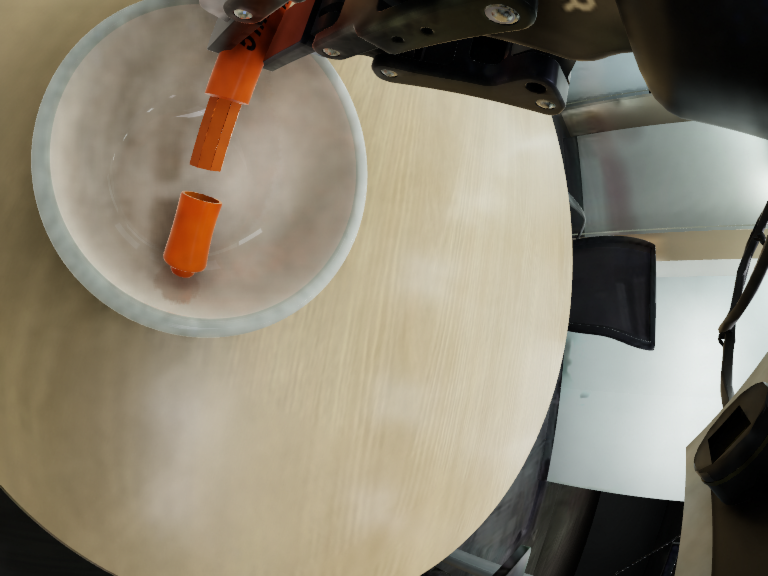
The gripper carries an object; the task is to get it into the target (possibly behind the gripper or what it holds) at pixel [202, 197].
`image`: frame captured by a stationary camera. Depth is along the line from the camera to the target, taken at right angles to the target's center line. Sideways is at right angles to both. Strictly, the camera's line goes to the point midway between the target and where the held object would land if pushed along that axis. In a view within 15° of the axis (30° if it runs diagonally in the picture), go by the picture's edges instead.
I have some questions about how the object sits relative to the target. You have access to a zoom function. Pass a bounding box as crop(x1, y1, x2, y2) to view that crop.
crop(110, 50, 300, 240)
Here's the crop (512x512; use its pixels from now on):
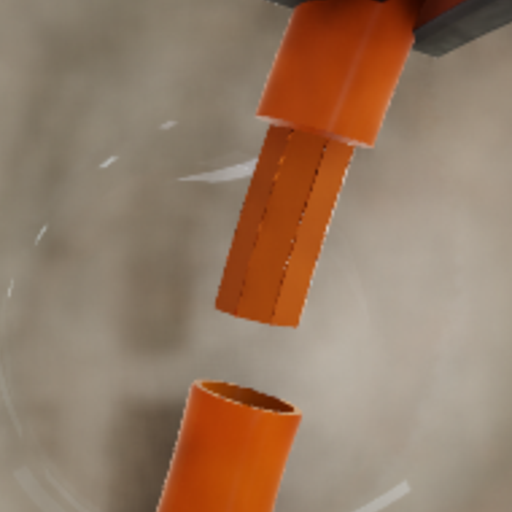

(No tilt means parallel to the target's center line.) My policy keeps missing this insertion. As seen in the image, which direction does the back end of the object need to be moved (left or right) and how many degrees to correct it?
Right, 4 degrees

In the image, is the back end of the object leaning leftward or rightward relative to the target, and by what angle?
Leftward, 4°

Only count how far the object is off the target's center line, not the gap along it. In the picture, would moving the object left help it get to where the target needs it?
No

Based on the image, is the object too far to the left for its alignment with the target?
Yes

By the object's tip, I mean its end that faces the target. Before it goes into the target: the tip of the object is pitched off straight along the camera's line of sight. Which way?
Away from the lens

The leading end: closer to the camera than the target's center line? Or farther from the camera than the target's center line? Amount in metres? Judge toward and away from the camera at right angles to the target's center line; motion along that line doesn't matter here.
Unclear from this view: probably between 0.0100 m closer and 0.0010 m farther. I'd look again from closer, or from another side.

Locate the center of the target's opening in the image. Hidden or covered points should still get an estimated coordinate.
(248, 396)

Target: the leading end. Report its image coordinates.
(257, 315)

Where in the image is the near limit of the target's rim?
(245, 404)

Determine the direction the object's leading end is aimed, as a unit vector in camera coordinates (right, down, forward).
[-0.35, 0.88, 0.30]

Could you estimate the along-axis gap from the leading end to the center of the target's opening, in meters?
0.0117 m

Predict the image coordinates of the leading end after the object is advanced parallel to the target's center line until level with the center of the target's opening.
(232, 393)

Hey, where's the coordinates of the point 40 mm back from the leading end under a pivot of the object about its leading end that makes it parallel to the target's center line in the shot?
(363, 54)
